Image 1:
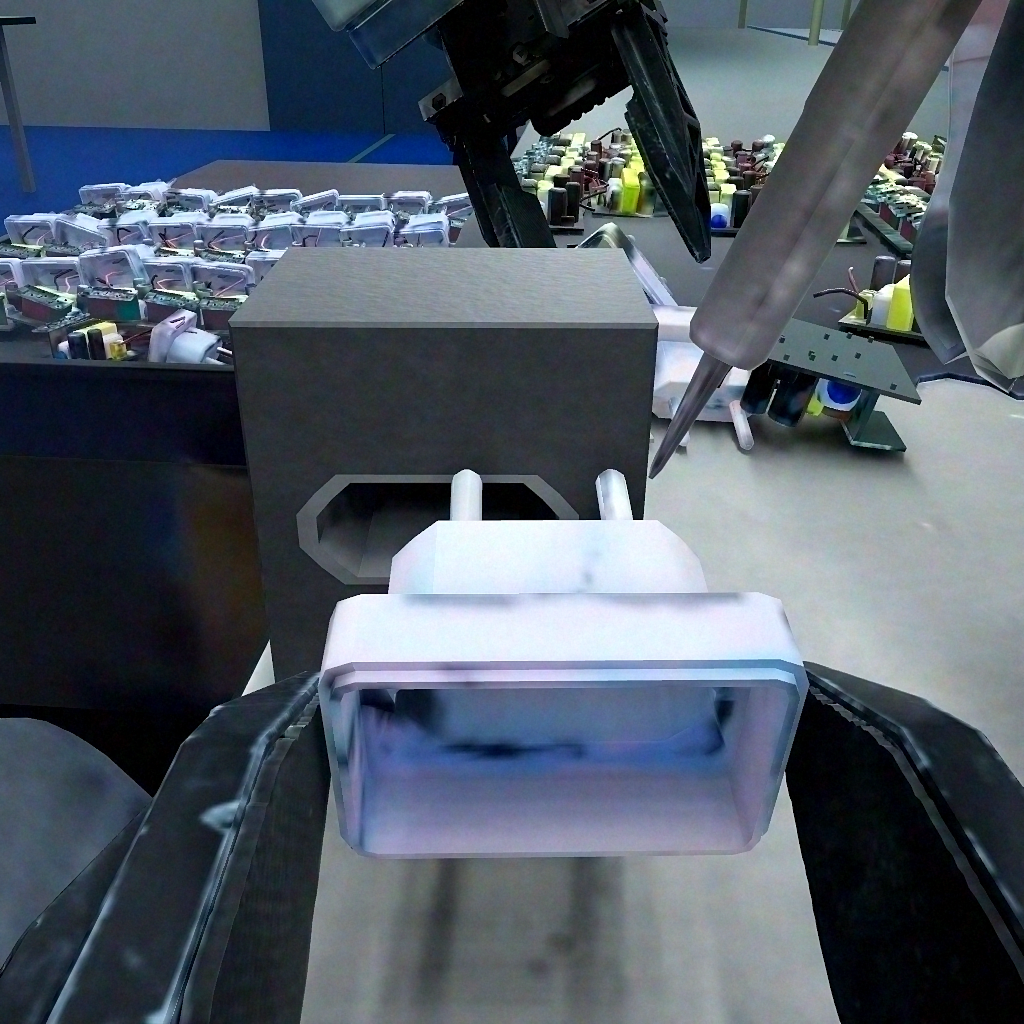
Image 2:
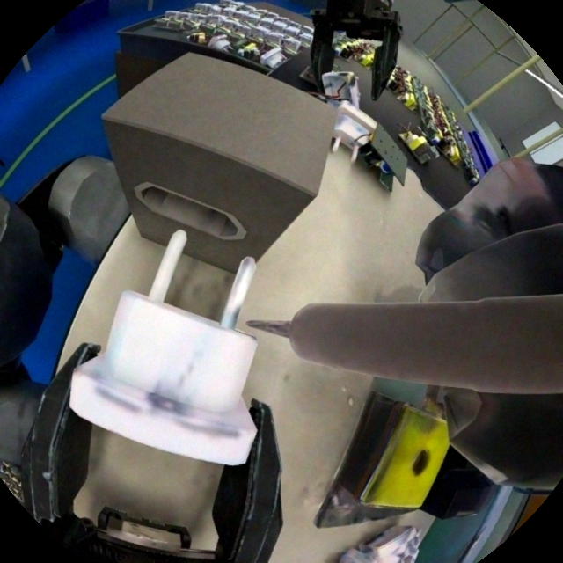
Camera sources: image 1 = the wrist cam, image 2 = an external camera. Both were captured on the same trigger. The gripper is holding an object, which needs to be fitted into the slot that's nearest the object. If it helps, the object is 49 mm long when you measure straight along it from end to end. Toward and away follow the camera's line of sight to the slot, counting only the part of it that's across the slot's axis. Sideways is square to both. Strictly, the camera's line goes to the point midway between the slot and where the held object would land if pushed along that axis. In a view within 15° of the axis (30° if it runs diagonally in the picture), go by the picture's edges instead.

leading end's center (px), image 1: [538, 475]
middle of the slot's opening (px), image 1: [438, 531]
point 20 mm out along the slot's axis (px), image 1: [430, 603]
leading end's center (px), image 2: [216, 244]
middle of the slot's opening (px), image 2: [187, 212]
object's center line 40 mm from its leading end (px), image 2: [167, 393]
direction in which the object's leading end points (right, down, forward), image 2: [0.31, -0.93, 0.18]
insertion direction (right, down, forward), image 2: [0.26, -0.90, 0.34]
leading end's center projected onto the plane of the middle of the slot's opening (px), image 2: [235, 203]
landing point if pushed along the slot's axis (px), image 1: [535, 434]
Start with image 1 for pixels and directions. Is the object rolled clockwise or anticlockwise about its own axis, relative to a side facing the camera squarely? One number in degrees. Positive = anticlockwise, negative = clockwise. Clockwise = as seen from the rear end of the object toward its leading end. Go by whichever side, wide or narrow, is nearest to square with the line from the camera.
-5
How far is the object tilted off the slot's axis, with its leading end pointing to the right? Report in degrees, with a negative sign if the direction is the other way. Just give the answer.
-1
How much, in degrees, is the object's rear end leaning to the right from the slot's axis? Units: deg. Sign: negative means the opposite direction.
+1
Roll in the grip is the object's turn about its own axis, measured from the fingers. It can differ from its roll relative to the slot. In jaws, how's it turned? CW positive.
-2°
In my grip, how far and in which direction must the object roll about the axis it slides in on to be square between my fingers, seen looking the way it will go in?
2° clockwise
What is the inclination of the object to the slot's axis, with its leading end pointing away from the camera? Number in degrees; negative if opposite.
-10
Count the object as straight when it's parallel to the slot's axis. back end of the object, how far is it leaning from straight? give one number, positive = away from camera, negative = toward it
+10°
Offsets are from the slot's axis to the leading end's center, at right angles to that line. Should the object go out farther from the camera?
Yes
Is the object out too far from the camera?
No
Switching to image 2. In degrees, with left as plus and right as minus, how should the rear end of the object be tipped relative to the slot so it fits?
+2°
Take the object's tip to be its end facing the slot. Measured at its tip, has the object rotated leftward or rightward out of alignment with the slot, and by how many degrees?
Leftward, 2°
